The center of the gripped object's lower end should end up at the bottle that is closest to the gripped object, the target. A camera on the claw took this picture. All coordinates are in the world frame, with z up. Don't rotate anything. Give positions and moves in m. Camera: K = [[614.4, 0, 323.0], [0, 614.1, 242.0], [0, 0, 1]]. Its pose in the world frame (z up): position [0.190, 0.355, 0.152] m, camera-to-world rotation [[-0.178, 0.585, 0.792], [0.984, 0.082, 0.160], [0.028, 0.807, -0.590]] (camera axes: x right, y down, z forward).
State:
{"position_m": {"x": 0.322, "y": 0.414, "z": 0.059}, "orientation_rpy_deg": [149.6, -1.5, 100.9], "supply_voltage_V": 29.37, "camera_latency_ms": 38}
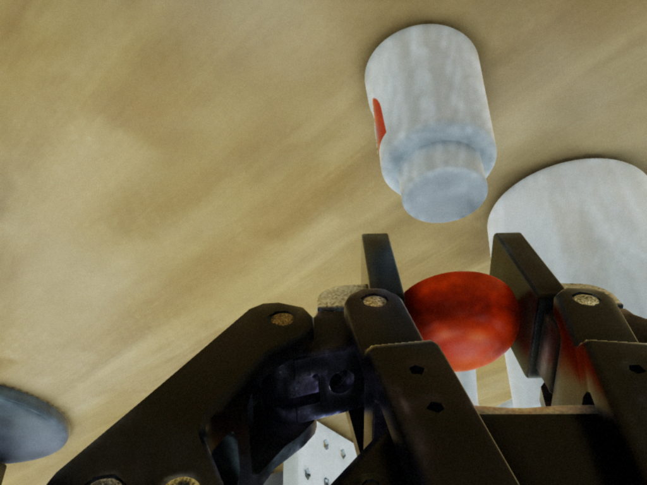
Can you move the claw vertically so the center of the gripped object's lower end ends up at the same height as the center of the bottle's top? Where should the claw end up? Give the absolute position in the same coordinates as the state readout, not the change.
{"x": 0.322, "y": 0.414, "z": 0.032}
